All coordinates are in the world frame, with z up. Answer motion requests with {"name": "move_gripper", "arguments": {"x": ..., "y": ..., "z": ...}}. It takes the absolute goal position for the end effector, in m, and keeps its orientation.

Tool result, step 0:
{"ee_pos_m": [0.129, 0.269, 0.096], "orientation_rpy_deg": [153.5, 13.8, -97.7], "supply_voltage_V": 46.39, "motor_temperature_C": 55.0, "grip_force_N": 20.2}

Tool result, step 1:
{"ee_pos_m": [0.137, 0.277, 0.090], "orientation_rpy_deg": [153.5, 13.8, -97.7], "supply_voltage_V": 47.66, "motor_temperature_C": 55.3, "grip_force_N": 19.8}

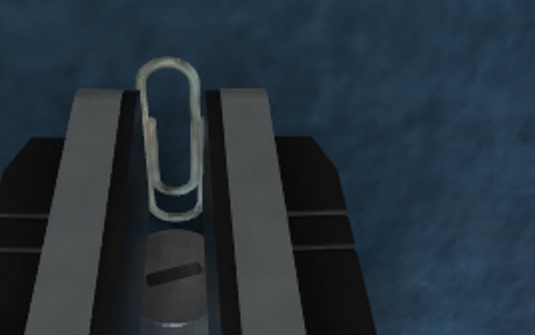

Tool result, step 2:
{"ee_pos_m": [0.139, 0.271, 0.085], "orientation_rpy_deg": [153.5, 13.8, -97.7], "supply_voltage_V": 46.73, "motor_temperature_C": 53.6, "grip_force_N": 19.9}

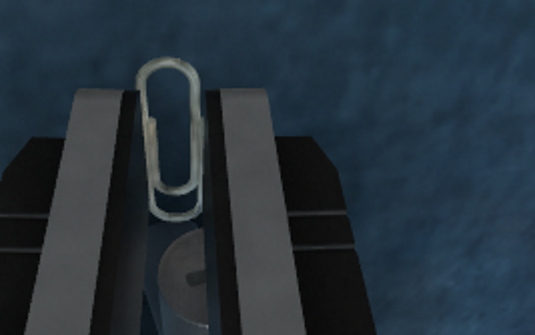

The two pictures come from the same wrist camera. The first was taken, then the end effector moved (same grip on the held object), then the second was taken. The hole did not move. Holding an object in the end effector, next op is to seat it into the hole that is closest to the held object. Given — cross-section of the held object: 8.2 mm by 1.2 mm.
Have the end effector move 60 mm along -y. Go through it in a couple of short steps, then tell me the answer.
Now at [0.139, 0.271, 0.085]
Move by [0.000, -0.060, 0.000]
x: 0.139 + 0.000 = 0.139
y: 0.271 - 0.060 = 0.211
z: 0.085 + 0.000 = 0.085
Answer: {"name": "move_gripper", "arguments": {"x": 0.139, "y": 0.211, "z": 0.085}}
